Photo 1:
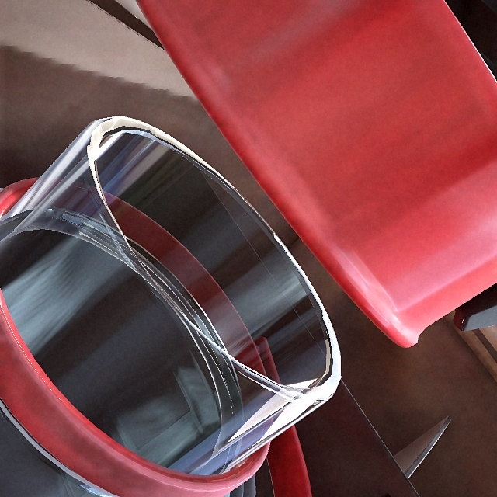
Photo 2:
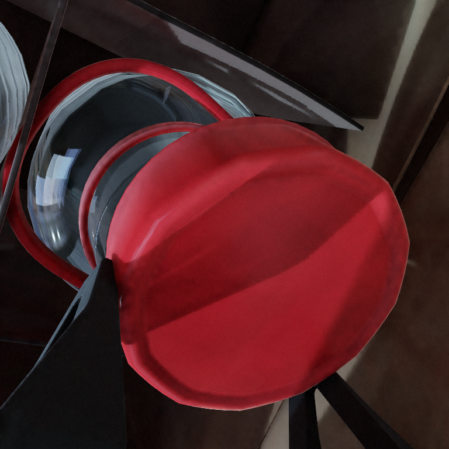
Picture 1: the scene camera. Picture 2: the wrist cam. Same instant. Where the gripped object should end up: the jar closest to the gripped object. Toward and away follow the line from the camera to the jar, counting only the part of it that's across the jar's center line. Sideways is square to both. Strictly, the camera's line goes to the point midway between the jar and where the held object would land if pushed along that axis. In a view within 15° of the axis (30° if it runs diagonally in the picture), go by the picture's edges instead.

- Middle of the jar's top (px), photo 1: [229, 246]
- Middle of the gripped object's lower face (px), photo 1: [277, 158]
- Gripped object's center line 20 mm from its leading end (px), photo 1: [343, 107]
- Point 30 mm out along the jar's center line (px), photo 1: [309, 176]
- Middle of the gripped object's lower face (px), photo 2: [242, 249]
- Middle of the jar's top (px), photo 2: [201, 246]
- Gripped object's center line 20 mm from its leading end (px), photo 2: [260, 275]
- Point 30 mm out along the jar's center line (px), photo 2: [224, 275]
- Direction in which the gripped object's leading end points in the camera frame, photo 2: [-0.28, -0.43, 0.85]
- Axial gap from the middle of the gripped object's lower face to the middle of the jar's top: 28 mm
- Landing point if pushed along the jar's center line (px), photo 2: [218, 225]
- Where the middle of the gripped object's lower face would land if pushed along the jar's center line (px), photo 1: [198, 229]

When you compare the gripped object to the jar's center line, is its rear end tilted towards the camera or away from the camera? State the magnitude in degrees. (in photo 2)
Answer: Away, 1°

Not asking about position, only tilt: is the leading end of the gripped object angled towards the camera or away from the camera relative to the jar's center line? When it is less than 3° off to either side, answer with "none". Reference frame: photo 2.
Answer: none

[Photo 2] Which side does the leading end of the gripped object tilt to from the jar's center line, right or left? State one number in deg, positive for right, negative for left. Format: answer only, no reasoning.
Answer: 7

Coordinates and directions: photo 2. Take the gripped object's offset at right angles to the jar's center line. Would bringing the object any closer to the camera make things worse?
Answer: Yes

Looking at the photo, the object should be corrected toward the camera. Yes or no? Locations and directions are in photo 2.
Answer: No

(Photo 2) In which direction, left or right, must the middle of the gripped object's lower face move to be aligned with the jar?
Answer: Left

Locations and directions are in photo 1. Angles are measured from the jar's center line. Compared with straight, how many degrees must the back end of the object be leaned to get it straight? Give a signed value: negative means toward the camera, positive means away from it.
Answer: -5°
